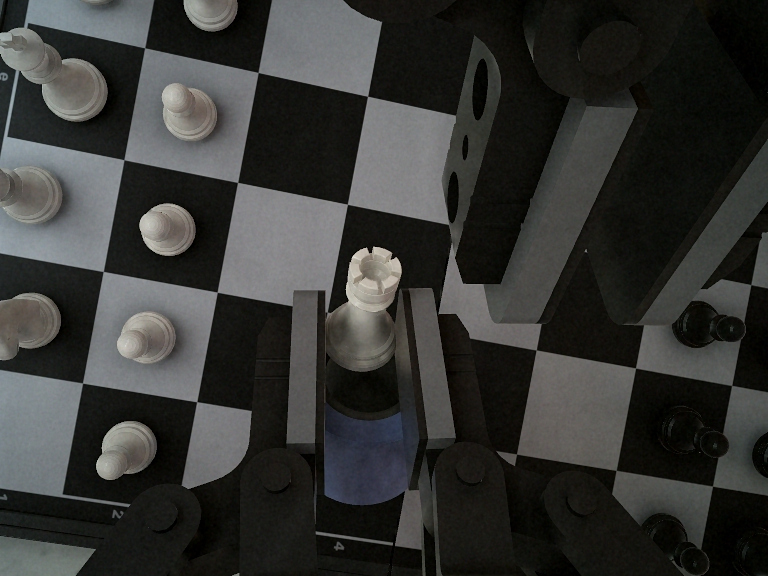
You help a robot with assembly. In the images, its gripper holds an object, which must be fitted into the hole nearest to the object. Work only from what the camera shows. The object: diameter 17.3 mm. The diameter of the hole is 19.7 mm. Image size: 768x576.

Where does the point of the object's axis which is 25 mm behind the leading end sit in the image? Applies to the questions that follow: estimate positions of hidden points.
(373, 278)
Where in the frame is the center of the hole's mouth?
(367, 375)
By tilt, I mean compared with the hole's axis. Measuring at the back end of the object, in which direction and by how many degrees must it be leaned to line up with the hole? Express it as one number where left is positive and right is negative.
+4°
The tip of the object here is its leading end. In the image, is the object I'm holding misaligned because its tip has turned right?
No
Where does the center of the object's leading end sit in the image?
(359, 339)
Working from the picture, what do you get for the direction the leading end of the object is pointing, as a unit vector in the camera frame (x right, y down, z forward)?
[-0.14, 0.56, 0.82]
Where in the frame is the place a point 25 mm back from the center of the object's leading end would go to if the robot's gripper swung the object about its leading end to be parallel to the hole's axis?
(365, 266)
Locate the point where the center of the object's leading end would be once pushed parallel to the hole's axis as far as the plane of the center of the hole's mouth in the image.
(358, 350)
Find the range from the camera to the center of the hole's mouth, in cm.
16.3 cm
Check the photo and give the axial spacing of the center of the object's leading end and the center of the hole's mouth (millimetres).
4.4 mm
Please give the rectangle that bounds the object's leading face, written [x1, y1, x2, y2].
[322, 308, 396, 372]
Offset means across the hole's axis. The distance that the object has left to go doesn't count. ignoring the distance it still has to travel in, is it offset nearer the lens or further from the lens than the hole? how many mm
further from the lens, 6.7 mm
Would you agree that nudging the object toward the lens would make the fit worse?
No
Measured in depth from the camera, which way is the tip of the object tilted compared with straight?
Away from the camera
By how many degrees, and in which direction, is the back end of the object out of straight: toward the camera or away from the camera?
6°, toward the camera
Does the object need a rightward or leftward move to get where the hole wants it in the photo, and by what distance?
Rightward, 2.7 mm
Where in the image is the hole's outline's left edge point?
(325, 371)
